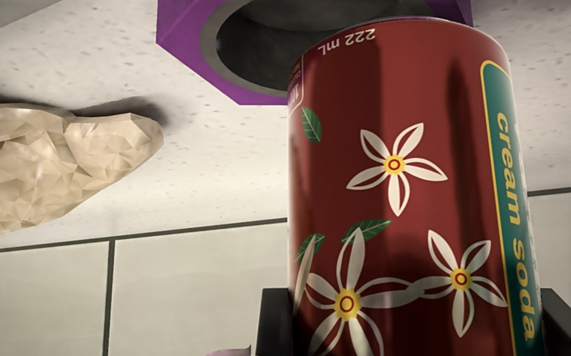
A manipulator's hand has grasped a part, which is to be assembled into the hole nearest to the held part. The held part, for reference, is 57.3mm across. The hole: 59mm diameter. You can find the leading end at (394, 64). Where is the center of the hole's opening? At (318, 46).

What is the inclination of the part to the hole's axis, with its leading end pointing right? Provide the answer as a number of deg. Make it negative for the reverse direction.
1.0

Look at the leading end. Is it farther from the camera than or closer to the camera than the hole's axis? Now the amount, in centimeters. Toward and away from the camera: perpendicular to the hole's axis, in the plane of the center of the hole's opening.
0.78 cm closer

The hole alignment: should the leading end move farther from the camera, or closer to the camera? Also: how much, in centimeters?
0.78 cm farther

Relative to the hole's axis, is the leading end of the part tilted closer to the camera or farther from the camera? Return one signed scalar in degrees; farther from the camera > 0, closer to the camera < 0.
1.8

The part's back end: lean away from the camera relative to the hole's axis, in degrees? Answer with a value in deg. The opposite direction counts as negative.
-1.8

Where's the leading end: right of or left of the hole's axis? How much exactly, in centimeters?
2.06 cm right

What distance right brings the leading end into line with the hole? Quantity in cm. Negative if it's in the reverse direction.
-2.06

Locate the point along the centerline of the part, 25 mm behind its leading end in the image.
(399, 150)

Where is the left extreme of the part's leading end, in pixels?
(304, 70)

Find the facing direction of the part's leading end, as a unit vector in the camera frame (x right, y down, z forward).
[0.00, -0.94, 0.35]

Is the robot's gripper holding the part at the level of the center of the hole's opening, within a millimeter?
No

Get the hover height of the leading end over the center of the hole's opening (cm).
1.19

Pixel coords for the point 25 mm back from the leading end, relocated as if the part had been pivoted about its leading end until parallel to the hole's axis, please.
(401, 151)

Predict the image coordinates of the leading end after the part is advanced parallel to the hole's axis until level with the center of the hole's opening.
(391, 25)
